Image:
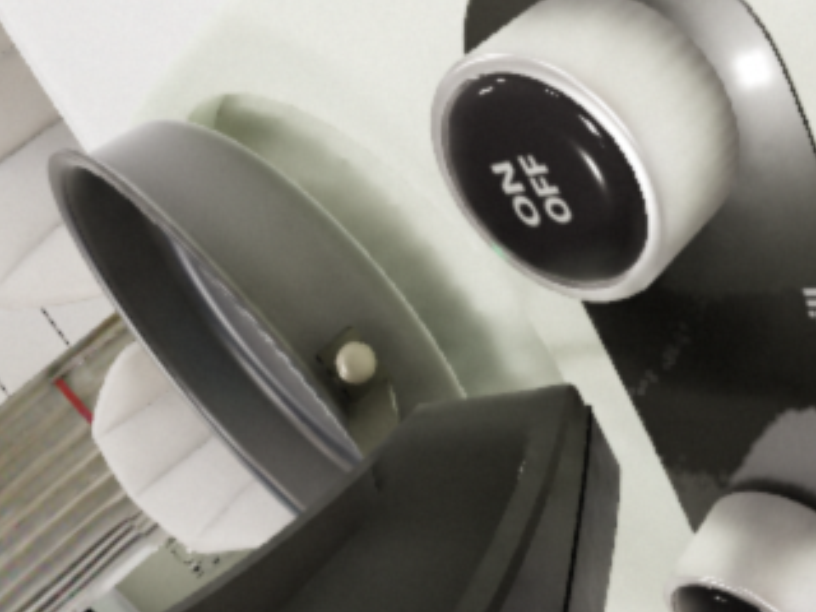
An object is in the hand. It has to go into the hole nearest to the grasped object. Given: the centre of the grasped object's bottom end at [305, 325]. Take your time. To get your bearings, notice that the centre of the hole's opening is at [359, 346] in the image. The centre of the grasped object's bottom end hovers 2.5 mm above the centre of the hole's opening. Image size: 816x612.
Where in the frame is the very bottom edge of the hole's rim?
[535, 546]

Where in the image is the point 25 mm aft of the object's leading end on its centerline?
[242, 379]

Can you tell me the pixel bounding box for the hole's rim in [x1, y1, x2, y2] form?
[181, 94, 596, 546]

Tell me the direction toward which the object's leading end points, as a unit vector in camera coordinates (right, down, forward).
[0.69, -0.61, 0.38]

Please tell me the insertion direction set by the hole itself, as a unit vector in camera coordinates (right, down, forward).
[0.69, -0.60, 0.39]

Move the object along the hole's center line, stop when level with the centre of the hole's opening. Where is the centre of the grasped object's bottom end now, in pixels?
[311, 320]

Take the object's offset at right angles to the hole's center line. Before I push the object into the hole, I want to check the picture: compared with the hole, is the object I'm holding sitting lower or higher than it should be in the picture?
higher

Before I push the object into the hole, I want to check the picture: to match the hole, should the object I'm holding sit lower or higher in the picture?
lower

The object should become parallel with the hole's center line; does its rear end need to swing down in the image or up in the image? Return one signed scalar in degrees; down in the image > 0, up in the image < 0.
-1

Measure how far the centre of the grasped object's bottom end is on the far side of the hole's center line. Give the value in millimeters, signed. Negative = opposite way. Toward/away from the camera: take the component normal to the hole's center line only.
+16

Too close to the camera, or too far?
Too far.
